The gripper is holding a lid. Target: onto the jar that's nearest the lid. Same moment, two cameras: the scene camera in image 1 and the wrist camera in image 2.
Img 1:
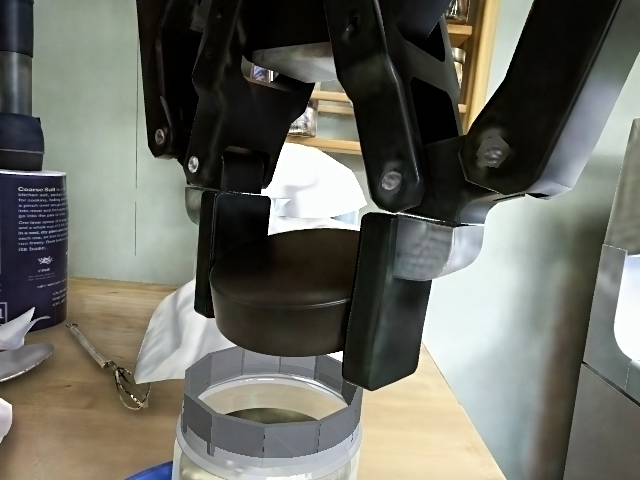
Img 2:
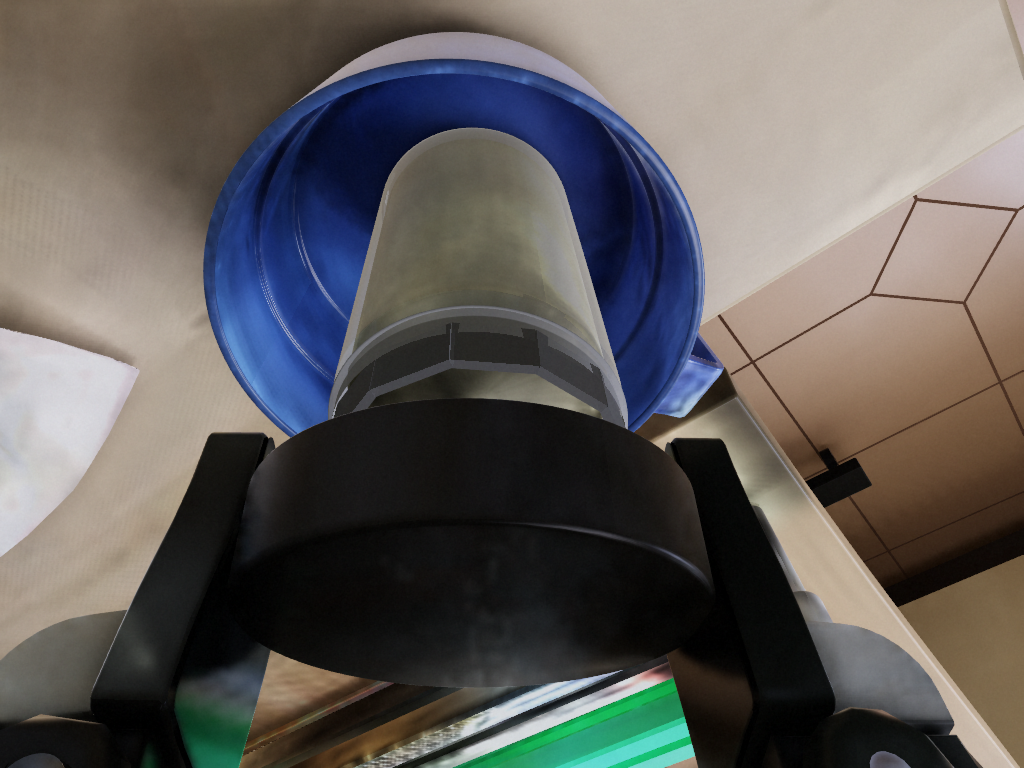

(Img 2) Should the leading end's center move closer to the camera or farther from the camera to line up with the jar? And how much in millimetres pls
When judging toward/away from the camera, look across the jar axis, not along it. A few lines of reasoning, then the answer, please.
Img 2: leading end at (475,519), jar at (479,483)
Img 1: leading end at (309,302), jar at (275,377)
Let g be the gap along the axis, d the offset away from img 2's camera, and s the offset to the right in img 2
s ≈ -0.6 mm
In img 2 it looks 4.3 mm out along the axis: 0.71 g + 0.71 d = 4.3
In img 1 it looks 20.1 mm out along the axis: 0.9 g - 0.32 d - 0.3 s = 20.1
Solving: g = 17.9 mm, d = -11.9 mm
Final answer: farther, 11.9 mm

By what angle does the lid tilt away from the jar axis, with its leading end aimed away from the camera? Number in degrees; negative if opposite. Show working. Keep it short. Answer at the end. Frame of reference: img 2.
If it were straight, the lid would be seen about 48° from end-on
It's seen about 63° from end-on
Its tail end leans 63 - 48 = 15° farther from the camera, so its leading end points closer to the camera
Final answer: -15

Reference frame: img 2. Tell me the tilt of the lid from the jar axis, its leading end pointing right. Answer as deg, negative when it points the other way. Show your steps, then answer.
Leading end at (475,519)
10 mm back along its center line: (475,600)
If it were straight, that would be at (474,588)
The difference has a component of 0.3 px right
At about 9.04 px/mm, that's 0.3 / 9.04 = 0.0 mm
Its tail end leans asin(0.0 / 10) = 0° that way
Final answer: 0
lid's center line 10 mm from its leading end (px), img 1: (306,269)
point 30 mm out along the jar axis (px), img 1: (284,264)
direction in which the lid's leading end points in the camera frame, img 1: [0.07, 0.94, 0.34]
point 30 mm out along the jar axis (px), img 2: (479,666)
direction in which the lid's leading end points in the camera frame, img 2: [-0.03, -0.79, 0.61]
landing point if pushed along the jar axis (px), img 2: (476,423)
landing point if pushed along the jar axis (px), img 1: (303,364)

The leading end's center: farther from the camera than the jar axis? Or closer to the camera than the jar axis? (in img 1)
farther

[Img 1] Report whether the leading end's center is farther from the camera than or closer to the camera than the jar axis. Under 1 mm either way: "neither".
farther
